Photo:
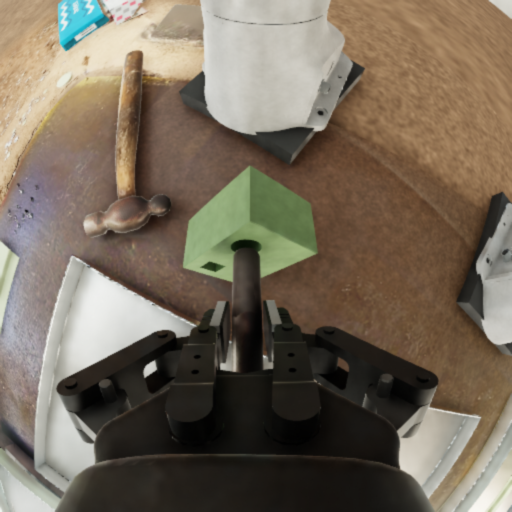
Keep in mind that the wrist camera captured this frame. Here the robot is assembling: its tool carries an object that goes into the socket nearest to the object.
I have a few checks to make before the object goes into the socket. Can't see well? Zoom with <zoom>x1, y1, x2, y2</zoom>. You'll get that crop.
<zoom>170, 210, 310, 350</zoom>
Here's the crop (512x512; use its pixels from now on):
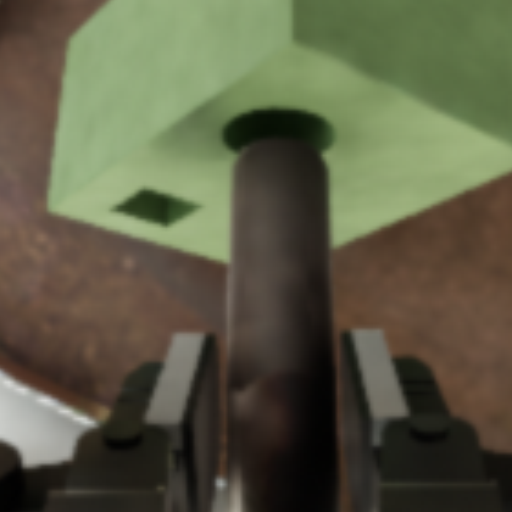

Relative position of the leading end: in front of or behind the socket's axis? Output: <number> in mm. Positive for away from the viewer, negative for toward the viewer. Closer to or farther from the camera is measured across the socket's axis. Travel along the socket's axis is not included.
3.4

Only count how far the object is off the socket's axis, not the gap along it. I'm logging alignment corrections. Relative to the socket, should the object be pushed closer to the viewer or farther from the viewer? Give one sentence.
It should be pushed closer to the viewer.

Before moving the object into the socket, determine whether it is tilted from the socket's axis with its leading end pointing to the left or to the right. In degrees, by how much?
0°
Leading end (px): (280, 157)
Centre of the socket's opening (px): (278, 136)
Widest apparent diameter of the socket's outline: 114 px
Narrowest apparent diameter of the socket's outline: 54 px
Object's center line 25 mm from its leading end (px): (280, 284)
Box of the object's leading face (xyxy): [235, 135, 324, 176]
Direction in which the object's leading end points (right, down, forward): [-0.02, -0.89, 0.45]
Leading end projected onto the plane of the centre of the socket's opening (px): (280, 145)
